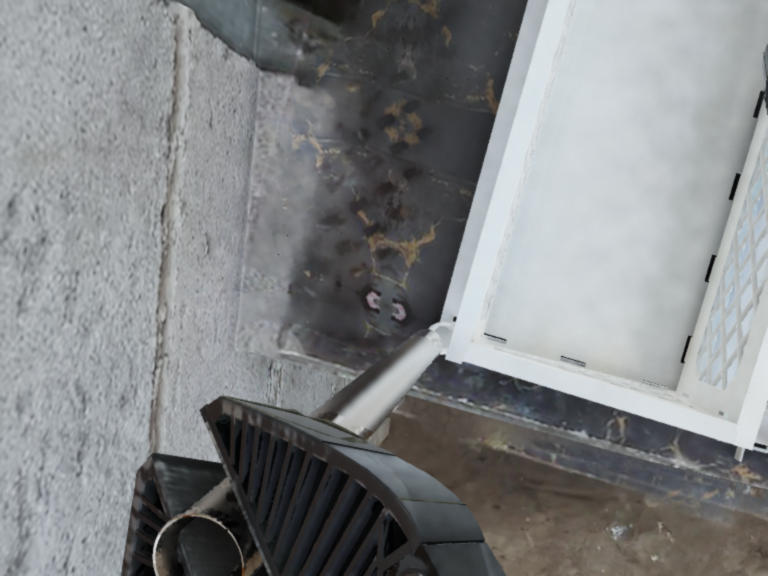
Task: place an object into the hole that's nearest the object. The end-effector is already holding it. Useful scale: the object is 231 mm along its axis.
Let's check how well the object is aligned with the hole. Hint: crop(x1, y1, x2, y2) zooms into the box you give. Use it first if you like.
crop(390, 290, 490, 390)
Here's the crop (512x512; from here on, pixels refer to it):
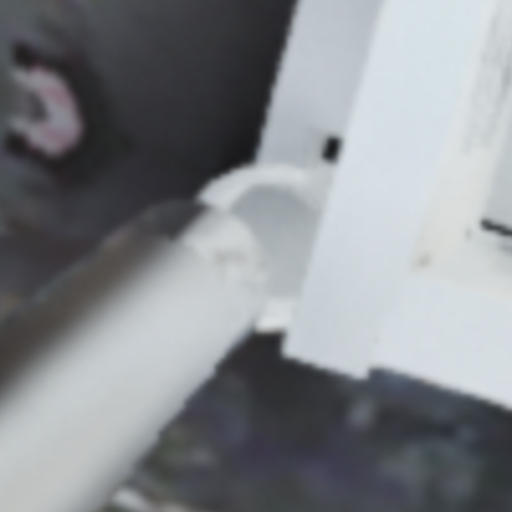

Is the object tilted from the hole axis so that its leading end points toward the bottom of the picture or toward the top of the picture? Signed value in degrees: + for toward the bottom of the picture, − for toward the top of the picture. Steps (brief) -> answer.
Leading end at (186, 281)
50 mm back along its center line: (92, 371)
If it were straight, that would be at (113, 317)
The difference has a component of 54.3 px toward the bottom of the picture
At about 12.44 px/mm, that's 54.3 / 12.44 = 4.4 mm
Its rear end leans asin(4.4 / 50) = 5° that way, so its leading end points toward the top of the picture
Answer: -5

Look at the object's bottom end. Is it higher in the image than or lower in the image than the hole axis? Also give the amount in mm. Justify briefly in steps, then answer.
Leading end at (186, 281), hole at (262, 248)
Gap along the axis ≈ 102.1 mm
Pushed straight in, it lands at (284, 233)
Its miss has a component of 15.9 px toward the top of the picture
Scale that way ≈ 8.12 px/mm
Offset = 15.9 / 8.12 = 2.0 mm
Answer: Higher, 2.0 mm

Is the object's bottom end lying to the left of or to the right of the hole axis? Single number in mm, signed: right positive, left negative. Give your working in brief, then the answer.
Leading end at (186, 281), hole at (262, 248)
Gap along the axis ≈ 102.1 mm
Pushed straight in, it lands at (284, 233)
Its miss has a component of 21.8 px right
Scale that way ≈ 8.1 px/mm
Offset = 21.8 / 8.1 = 2.7 mm
Answer: 2.7

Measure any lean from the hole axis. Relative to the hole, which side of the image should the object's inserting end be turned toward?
Left

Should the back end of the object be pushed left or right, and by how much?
Right, 2°
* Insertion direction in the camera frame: [0.18, 0.02, 0.98]
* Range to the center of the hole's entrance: 43.4 cm
